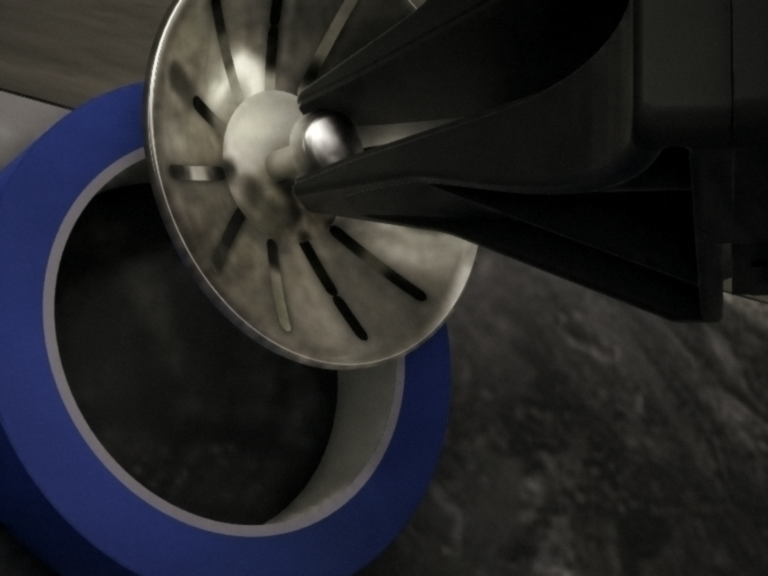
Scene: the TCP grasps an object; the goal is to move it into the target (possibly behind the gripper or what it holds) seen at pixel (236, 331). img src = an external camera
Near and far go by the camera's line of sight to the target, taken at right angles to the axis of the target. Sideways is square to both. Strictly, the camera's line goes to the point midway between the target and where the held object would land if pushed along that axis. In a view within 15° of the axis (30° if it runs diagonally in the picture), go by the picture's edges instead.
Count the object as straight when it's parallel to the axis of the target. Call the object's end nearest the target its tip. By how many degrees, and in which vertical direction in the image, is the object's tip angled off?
8° up
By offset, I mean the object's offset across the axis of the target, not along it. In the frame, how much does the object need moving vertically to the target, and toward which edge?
24 mm, toward the bottom edge
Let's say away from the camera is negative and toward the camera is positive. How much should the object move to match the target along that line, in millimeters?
+18 mm
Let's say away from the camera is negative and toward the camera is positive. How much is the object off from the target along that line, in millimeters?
-18 mm
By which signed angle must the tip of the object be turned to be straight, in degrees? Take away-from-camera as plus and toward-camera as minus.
+4°
